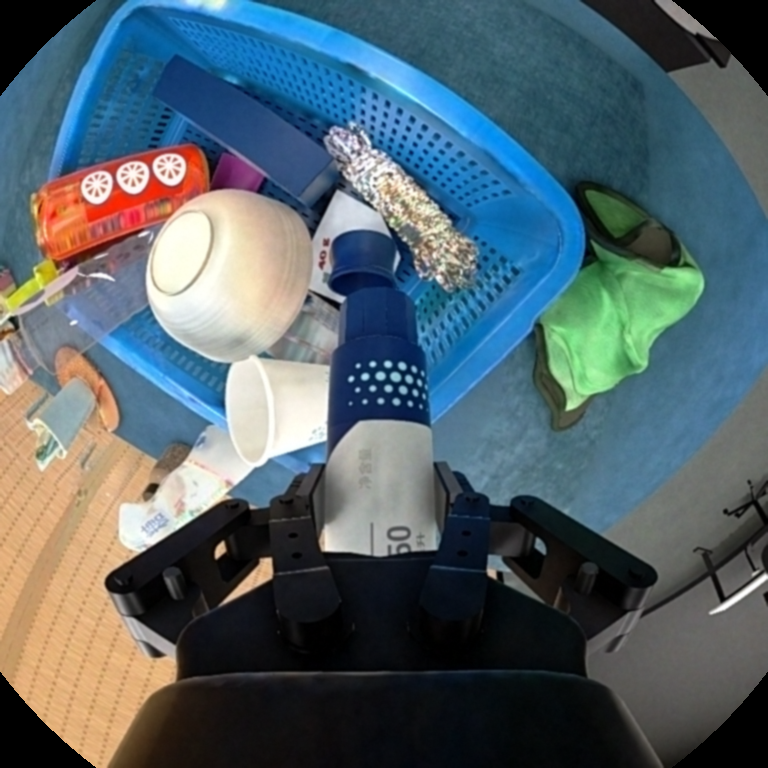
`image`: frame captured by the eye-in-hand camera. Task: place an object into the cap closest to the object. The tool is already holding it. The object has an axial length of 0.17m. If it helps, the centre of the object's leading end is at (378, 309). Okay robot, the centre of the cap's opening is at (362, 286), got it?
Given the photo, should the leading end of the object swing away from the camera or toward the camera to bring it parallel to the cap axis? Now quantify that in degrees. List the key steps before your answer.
If it were straight, the object would be seen about 69° from end-on
It's seen about 55° from end-on
Its rear end leans 69 - 55 = 14° toward the camera, so its leading end points away from the camera
=> toward, 14°

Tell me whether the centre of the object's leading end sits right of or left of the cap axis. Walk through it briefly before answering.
Leading end at (378, 309), cap at (362, 286)
Gap along the axis ≈ 31.0 mm
Pushed straight in, it lands at (379, 260)
Its miss has a component of 16.3 px right
Scale that way ≈ 1.58 px/mm
Offset = 16.3 / 1.58 = 10.3 mm
=> right

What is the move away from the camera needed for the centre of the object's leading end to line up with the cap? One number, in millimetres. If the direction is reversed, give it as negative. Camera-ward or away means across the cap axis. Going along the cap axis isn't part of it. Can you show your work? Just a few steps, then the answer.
Leading end at (378, 309), cap at (362, 286)
Gap along the axis ≈ 31.0 mm
Pushed straight in, it lands at (379, 260)
Its miss has a component of 26.0 px toward the camera
Scale that way ≈ 0.7 px/mm
Offset = 26.0 / 0.7 = 37.1 mm
=> 37.1

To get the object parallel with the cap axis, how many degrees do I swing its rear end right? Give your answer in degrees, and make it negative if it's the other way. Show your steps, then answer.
Leading end at (378, 309)
50 mm back along its center line: (378, 395)
If it were straight, that would be at (376, 400)
The difference has a component of 1.8 px right
At about 1.99 px/mm, that's 1.8 / 1.99 = 0.9 mm
Its rear end leans asin(0.9 / 50) = 1° that way, so its leading end points left
=> -1
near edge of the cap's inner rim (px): (361, 271)
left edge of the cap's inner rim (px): (330, 285)
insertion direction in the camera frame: [0.02, -0.99, 0.14]
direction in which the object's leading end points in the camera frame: [-0.01, -0.93, 0.37]
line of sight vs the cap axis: 65°
